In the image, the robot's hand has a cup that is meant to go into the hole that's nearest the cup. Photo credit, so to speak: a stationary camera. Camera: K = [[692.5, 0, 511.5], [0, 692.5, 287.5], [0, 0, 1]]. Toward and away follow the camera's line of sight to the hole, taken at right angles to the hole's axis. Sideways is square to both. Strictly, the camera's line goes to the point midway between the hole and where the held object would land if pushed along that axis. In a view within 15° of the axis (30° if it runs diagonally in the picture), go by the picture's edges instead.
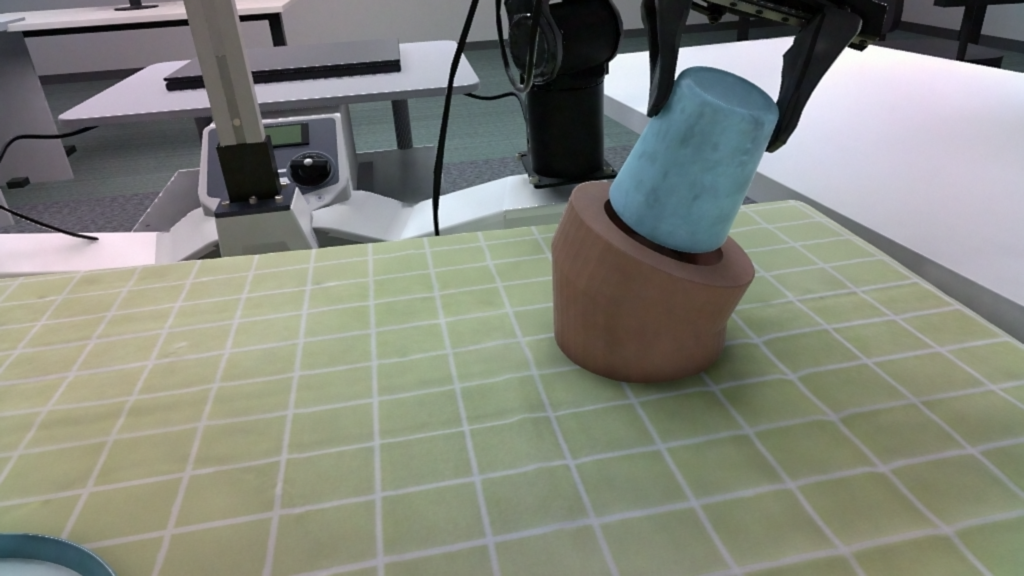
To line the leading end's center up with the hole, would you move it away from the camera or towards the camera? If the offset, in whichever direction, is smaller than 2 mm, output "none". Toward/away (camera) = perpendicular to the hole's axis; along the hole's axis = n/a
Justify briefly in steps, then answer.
Leading end at (668, 211), hole at (663, 229)
Gap along the axis ≈ 8.1 mm
Pushed straight in, it lands at (662, 223)
Its miss has a component of 4.7 px away from the camera
Scale that way ≈ 0.56 px/mm
Offset = 4.7 / 0.56 = 8.4 mm
Answer: towards
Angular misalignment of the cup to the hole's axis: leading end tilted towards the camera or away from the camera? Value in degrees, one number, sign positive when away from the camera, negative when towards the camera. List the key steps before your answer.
If it were straight, the cup would be seen about 72° from end-on
It's seen about 60° from end-on
Its back end leans 72 - 60 = 12° towards the camera, so its leading end points away from the camera
Answer: 12
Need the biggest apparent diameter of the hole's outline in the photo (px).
131 px
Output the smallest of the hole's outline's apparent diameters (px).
44 px
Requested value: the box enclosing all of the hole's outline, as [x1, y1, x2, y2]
[603, 196, 723, 265]
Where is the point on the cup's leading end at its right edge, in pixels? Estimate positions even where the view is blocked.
(725, 240)
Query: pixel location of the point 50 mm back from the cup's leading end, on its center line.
(704, 142)
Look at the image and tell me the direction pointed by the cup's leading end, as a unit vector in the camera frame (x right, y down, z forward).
[-0.26, 0.71, 0.65]
